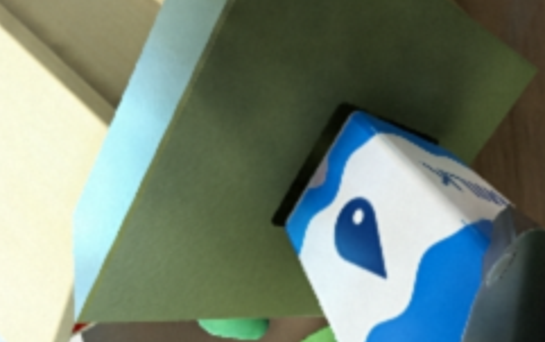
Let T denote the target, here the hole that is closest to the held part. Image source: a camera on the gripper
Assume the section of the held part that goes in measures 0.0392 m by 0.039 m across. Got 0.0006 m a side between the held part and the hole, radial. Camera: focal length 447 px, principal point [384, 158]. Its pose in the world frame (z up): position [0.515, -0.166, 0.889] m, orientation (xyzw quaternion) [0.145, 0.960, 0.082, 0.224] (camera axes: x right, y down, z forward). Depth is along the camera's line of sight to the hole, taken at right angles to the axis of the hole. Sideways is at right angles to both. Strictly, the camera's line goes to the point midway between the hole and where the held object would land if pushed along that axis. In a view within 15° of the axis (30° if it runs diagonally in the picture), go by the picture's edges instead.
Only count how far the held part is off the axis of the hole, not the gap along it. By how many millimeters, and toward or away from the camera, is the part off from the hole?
1.5 mm away from the camera.
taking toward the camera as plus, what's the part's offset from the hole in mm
-1.5 mm
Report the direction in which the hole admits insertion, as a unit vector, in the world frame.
[0.59, -0.62, -0.52]
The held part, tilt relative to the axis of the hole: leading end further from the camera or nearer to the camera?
Further
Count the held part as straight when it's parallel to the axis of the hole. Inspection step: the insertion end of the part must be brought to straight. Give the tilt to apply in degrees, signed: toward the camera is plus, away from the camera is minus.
5°
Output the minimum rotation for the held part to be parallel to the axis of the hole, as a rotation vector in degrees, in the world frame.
[-4, -1, -3]
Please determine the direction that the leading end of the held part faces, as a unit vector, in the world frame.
[0.61, -0.55, -0.58]
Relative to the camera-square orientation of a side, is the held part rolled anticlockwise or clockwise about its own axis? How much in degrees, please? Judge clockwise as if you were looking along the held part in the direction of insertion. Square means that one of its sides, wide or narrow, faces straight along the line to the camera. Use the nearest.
26° anticlockwise
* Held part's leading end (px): [367, 185]
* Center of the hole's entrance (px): [359, 180]
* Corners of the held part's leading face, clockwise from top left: [349, 107], [445, 150], [381, 246], [280, 225]
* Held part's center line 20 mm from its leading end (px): [401, 228]
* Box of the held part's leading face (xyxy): [280, 107, 445, 246]
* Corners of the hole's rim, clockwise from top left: [340, 99], [441, 140], [373, 239], [266, 225]
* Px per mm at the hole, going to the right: 3.5
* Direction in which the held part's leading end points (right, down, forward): [-0.46, -0.50, 0.73]
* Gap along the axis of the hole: 2.2 mm
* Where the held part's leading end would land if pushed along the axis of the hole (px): [364, 181]
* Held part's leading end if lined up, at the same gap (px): [363, 184]
